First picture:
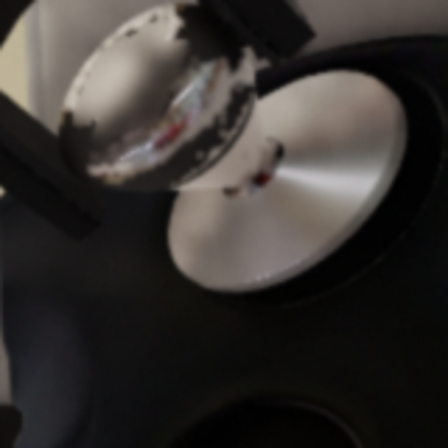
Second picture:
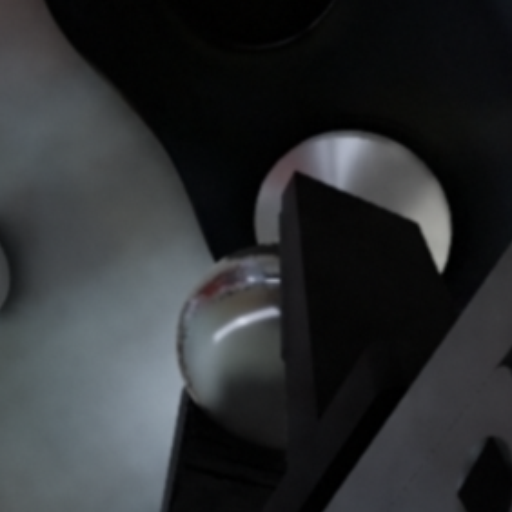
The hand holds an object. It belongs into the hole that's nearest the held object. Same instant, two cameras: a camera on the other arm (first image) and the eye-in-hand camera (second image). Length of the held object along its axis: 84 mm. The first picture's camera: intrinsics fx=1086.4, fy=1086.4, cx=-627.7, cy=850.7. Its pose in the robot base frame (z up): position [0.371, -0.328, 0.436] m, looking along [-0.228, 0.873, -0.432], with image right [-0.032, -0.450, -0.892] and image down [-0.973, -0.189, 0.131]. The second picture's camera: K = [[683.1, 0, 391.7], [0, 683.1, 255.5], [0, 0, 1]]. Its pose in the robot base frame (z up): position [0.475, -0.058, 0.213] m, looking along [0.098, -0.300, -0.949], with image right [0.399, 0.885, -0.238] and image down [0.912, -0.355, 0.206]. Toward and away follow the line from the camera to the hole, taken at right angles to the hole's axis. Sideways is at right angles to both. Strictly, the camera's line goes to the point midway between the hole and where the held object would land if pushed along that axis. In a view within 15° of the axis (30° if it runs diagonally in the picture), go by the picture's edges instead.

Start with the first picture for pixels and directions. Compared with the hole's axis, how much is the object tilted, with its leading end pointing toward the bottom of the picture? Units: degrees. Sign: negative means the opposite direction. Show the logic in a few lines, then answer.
Leading end at (283, 189)
50 mm back along its center line: (192, 129)
If it were straight, that would be at (190, 165)
The difference has a component of 37.2 px toward the top of the picture
At about 4.72 px/mm, that's 37.2 / 4.72 = 7.9 mm
Its tail end leans asin(7.9 / 50) = 9° that way, so its leading end points toward the bottom of the picture
So: 9

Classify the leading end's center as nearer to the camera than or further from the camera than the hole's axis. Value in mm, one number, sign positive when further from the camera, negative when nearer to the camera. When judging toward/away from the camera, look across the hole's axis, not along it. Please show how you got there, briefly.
The first picture: leading end at (283, 189), hole at (300, 191)
The second picture: leading end at (354, 226), hole at (362, 223)
Let g be the gap along the axis, d the offset away from the first picture's camera, and s the offset downward in the first picture
s ≈ 0.4 mm
In the first picture it looks 4.4 mm out along the axis: 0.48 g + 0.88 d = 4.4
In the second picture it looks 2.6 mm out along the axis: 0.32 g - 0.77 d - 0.55 s = 2.6
Solving: g = 9.0 mm, d = 0.1 mm
So: 0.1
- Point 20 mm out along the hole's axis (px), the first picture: (265, 182)
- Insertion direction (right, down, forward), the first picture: [0.89, -0.13, 0.43]
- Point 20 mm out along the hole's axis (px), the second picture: (342, 234)
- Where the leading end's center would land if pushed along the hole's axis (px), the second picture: (362, 221)
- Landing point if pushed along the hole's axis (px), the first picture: (299, 193)

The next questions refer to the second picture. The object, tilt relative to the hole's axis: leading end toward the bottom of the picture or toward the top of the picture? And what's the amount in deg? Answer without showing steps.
Up, 11°
